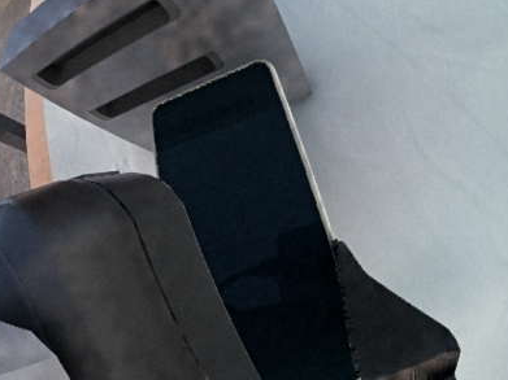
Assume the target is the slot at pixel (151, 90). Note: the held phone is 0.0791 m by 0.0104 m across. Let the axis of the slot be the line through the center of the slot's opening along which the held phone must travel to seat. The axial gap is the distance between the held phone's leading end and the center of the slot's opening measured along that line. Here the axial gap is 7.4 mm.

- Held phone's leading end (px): (207, 85)
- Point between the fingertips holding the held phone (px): (253, 273)
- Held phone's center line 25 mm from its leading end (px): (215, 122)
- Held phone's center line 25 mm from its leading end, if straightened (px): (216, 122)
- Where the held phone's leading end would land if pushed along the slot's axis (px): (205, 75)
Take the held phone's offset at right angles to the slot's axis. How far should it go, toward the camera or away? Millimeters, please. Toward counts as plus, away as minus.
-8.1 mm
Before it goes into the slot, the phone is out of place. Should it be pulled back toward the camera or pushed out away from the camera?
Pushed out
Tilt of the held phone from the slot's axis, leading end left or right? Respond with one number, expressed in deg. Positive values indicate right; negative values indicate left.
0
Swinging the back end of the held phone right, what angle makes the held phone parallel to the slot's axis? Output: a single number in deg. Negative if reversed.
0
